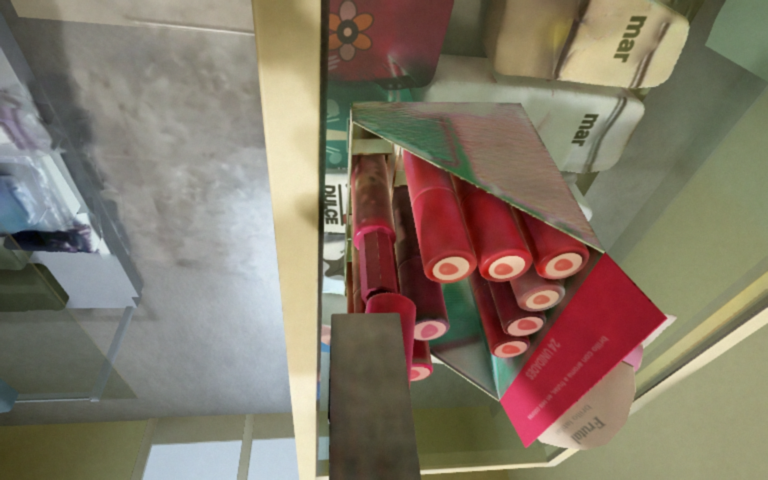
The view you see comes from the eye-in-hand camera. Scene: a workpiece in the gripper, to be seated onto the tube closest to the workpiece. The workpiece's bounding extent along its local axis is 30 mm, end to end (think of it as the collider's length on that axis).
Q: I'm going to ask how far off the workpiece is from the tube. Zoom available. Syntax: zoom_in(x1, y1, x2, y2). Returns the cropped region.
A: zoom_in(330, 250, 430, 350)
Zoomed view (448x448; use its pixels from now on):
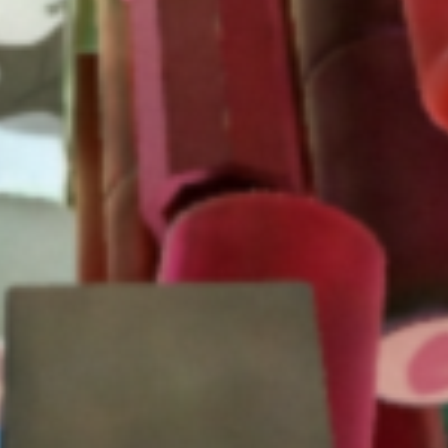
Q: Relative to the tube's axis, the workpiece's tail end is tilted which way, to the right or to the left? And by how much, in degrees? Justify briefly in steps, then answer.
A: Leading end at (275, 253)
10 mm back along its center line: (260, 368)
If it were straight, that would be at (288, 369)
The difference has a component of 27.6 px to the left
At about 13.73 px/mm, that's 27.6 / 13.73 = 2.0 mm
Its tail end leans asin(2.0 / 10) = 12° that way, so its leading end points to the right
Answer: left, 12 deg
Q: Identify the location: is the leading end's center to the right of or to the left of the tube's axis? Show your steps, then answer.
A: Leading end at (275, 253), tube at (223, 212)
Gap along the axis ≈ 4.6 mm
Pushed straight on, it lands at (269, 204)
Its miss has a component of 46.6 px to the right
Scale that way ≈ 12.78 px/mm
Offset = 46.6 / 12.78 = 3.6 mm
Answer: right
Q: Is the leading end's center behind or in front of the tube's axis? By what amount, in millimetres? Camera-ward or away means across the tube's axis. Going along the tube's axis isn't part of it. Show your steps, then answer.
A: Leading end at (275, 253), tube at (223, 212)
Gap along the axis ≈ 4.6 mm
Pushed straight on, it lands at (269, 204)
Its miss has a component of 3.3 px toward the viewer
Scale that way ≈ 7.35 px/mm
Offset = 3.3 / 7.35 = 0.4 mm
Answer: in front, 0.4 mm
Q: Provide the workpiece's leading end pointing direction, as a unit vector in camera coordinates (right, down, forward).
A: [0.12, -0.73, 0.68]
